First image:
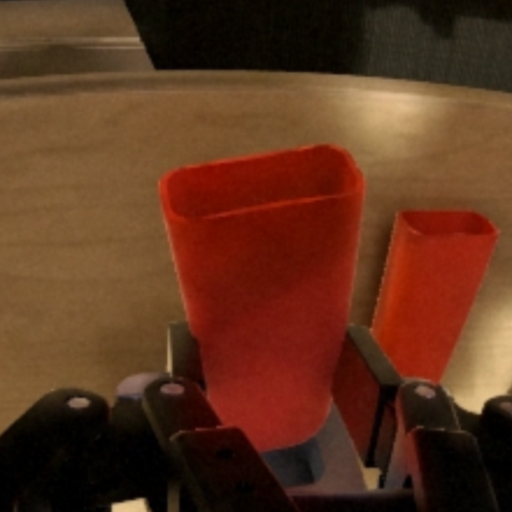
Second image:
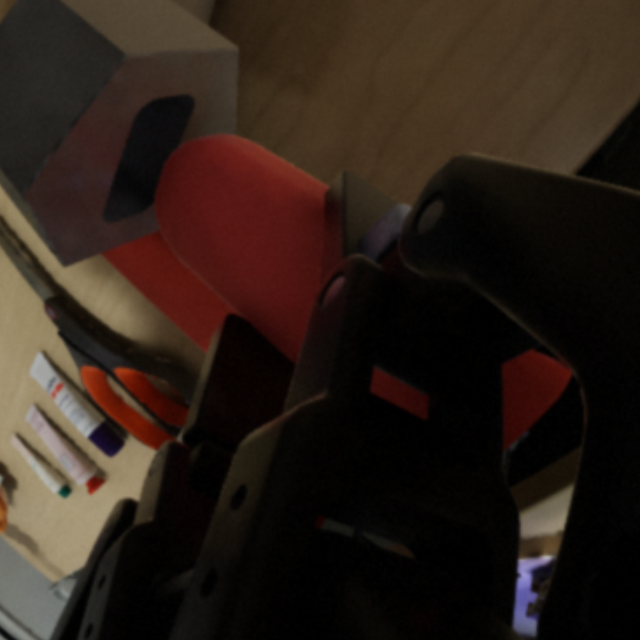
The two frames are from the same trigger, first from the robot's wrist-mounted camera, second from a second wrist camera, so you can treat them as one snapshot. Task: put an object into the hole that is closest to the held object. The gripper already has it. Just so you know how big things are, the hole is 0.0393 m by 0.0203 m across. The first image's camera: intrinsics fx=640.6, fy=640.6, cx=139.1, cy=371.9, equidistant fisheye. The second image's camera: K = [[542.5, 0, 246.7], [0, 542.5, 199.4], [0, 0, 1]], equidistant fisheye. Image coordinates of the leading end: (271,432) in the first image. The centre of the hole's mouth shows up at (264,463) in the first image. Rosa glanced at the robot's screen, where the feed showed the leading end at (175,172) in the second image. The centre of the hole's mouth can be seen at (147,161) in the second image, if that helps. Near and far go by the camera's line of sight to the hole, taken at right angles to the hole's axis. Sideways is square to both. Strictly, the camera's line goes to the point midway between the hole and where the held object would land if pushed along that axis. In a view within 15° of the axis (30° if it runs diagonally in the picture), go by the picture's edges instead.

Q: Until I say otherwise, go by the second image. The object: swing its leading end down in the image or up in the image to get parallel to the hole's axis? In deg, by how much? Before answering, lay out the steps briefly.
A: Leading end at (175,172)
50 mm back along its center line: (325,285)
If it were straight, that would be at (313,301)
The difference has a component of 19.2 px up in the image
At about 4.26 px/mm, that's 19.2 / 4.26 = 4.5 mm
Its tail end leans asin(4.5 / 50) = 5° that way, so its leading end points down in the image
Answer: Up, 5°
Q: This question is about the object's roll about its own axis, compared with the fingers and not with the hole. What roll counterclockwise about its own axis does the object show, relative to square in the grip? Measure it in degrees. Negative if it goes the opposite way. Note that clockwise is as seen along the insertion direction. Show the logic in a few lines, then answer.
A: Across its leading end, its midline runs from (166,202) to (185,141)
Square in the fingers, that would run from (163,203) to (188,140)
So it's rolled about 7° counterclockwise
Answer: 7
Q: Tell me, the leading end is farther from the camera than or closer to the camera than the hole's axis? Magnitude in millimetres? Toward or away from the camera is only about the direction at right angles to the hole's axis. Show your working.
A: The second image: leading end at (175,172), hole at (147,161)
The first image: leading end at (271,432), hole at (264,463)
Let g be the gap along the axis, d the offset away from the second image's camera, and s the offset downward in the second image
s ≈ -3.0 mm
In the second image it looks 7.5 mm out along the axis: 0.86 g + 0.52 d + 0.01 s = 7.5
In the first image it looks 10.6 mm out along the axis: 0.45 g + 0.85 d - 0.26 s = 10.6
Solving: g = 2.6 mm, d = 10.2 mm
Answer: Farther, 10.2 mm
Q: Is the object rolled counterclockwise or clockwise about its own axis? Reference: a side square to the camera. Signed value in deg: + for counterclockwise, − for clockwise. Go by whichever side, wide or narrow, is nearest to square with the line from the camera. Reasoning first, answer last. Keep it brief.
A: Across its leading end, its midline runs from (166,202) to (185,141)
Square to the camera, that would run from (153,201) to (197,143)
So it's rolled about 34° counterclockwise
Answer: 34
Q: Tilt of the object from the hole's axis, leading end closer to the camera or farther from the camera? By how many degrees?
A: Farther, 3°
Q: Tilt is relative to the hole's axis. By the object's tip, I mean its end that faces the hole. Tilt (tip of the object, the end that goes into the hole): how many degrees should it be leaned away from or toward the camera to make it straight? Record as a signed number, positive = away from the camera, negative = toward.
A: -3°
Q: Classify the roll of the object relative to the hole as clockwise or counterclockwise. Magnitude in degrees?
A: Clockwise, 1°
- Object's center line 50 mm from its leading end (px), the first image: (268,341)
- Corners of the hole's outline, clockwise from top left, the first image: (201,446), (313,427), (329,480), (211,500)
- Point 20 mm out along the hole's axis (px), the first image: (270,433)
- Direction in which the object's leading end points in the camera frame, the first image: [0.18, 0.57, 0.80]
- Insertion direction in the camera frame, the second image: [-0.70, -0.62, 0.35]
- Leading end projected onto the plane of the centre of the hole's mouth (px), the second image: (169,166)
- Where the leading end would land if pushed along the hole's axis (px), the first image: (270,436)
